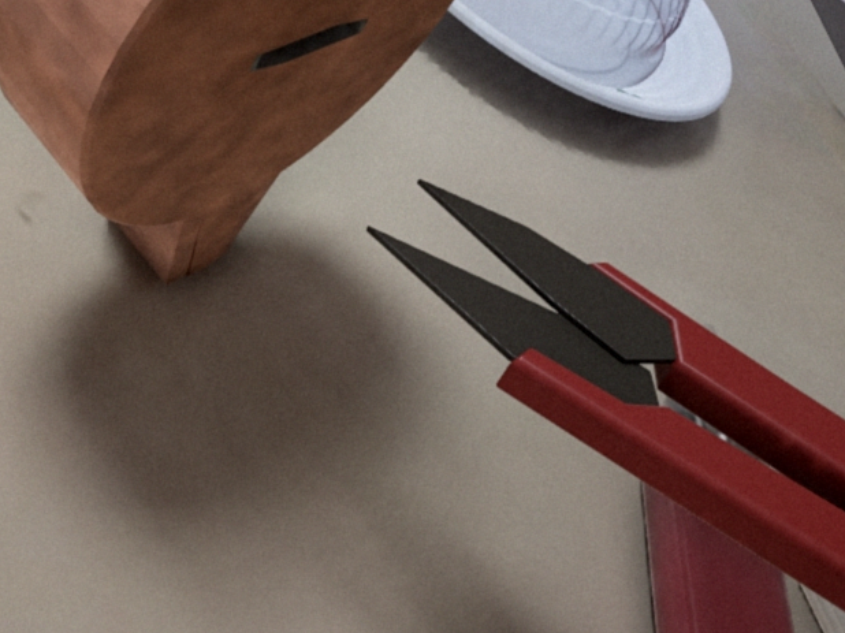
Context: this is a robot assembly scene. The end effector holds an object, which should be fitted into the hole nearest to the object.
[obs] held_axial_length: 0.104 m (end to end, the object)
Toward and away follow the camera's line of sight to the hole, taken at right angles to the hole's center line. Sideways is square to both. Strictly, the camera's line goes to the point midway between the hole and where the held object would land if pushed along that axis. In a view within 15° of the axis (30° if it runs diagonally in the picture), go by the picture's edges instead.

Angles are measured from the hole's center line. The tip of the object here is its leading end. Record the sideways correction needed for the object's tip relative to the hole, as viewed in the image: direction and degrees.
Right, 14°

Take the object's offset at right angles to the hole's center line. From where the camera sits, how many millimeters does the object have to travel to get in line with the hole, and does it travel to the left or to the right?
6 mm, to the right

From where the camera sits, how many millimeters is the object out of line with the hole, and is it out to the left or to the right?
6 mm, to the left

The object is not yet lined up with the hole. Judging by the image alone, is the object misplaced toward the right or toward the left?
Toward the left
